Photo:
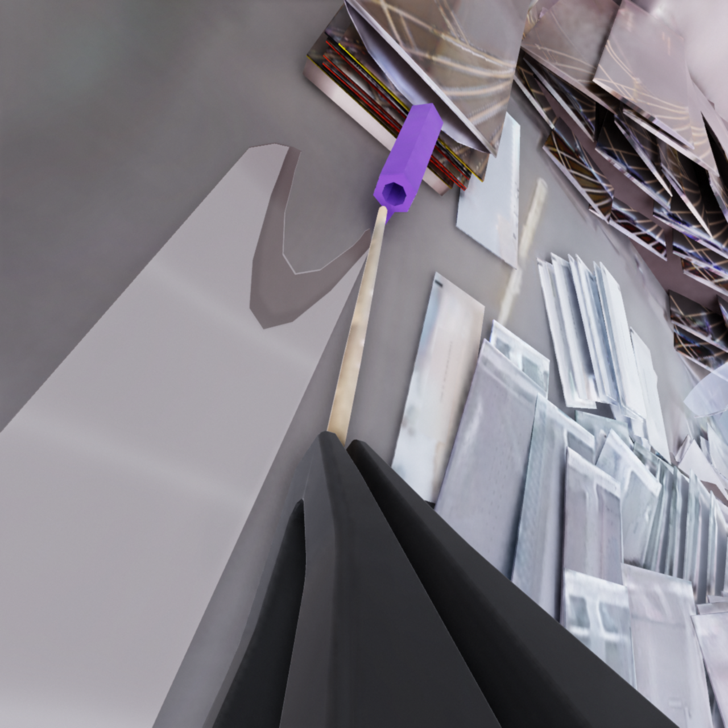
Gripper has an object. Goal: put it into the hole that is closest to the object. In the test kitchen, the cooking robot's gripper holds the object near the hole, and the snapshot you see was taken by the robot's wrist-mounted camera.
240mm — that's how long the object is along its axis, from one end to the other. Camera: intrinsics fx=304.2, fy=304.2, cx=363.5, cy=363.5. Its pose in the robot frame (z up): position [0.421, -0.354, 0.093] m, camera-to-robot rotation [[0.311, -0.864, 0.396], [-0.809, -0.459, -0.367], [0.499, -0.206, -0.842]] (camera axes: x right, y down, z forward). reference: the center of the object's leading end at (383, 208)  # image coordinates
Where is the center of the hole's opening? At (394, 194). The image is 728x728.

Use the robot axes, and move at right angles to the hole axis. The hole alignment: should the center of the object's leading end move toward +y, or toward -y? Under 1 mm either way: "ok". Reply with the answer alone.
ok

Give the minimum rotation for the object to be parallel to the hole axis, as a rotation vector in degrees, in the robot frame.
[0, -4, -7]

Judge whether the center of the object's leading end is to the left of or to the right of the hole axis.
Left

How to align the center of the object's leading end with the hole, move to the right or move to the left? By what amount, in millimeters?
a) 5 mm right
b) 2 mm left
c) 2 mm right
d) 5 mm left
c

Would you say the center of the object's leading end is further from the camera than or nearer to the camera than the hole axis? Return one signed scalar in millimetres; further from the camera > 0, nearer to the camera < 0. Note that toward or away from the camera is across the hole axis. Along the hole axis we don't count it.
5

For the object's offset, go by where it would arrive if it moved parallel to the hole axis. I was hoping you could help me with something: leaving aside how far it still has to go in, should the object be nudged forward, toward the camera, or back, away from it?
forward

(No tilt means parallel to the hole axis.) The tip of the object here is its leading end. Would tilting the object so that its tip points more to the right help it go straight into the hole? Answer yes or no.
yes

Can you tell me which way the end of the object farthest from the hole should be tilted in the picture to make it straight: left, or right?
Left

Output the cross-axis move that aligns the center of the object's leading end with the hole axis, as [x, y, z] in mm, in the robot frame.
[0.0, -0.2, 5.0]

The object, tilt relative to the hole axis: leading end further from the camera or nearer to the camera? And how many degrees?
Further, 2°

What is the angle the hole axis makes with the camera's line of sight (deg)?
38°

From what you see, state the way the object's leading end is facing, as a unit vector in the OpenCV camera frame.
[0.17, -0.90, 0.41]

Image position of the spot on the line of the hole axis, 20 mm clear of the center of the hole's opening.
(377, 234)

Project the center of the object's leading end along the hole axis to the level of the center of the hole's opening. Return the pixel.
(385, 203)
